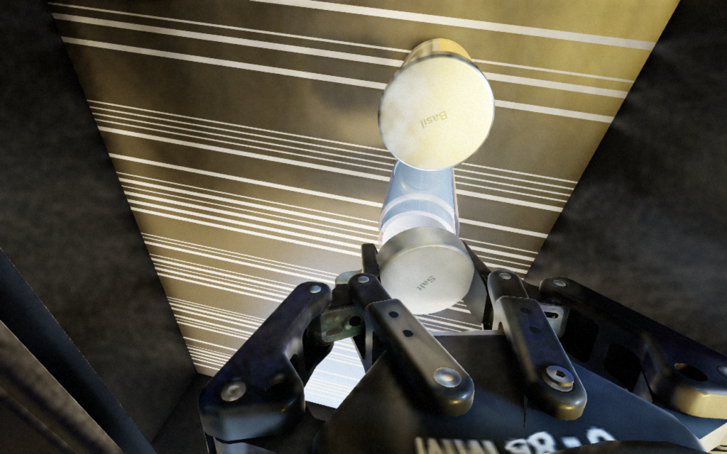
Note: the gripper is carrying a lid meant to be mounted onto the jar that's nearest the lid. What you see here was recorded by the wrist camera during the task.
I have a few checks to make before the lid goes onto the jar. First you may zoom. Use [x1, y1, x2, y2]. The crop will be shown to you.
[330, 180, 490, 340]
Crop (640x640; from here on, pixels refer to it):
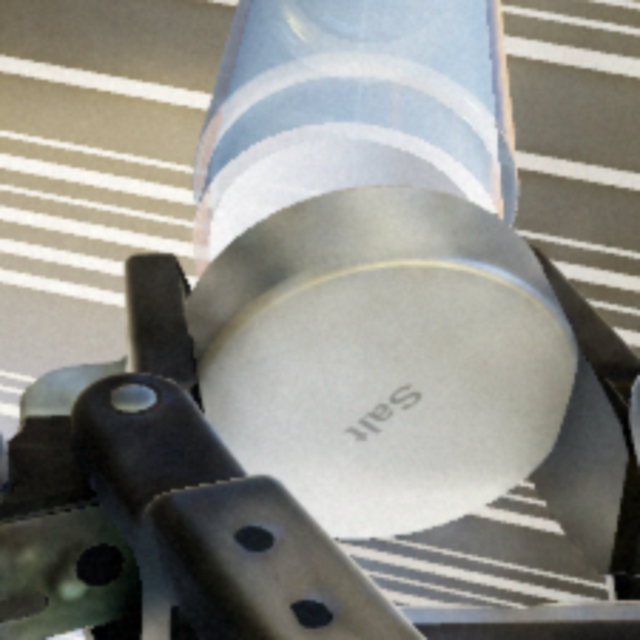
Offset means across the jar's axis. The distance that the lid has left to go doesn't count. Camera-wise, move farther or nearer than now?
Nearer
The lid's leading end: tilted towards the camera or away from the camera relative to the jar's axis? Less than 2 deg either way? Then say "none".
none
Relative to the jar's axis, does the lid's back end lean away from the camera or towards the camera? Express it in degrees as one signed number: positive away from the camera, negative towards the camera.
+1
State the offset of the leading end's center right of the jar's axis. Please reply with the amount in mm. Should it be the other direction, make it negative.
+2.6
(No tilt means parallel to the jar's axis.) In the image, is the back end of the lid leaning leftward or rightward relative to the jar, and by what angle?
Rightward, 13°
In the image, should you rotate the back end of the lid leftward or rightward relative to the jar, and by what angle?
Leftward, 13°
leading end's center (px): [361, 334]
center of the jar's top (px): [350, 204]
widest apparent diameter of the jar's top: 319 px
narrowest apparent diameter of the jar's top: 256 px
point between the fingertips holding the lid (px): [327, 306]
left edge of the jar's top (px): [194, 191]
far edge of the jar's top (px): [341, 324]
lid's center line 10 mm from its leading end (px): [378, 392]
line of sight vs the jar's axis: 35 deg
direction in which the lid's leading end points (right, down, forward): [-0.04, -0.57, 0.82]
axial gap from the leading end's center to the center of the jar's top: 22.7 mm
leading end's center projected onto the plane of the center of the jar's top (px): [368, 223]
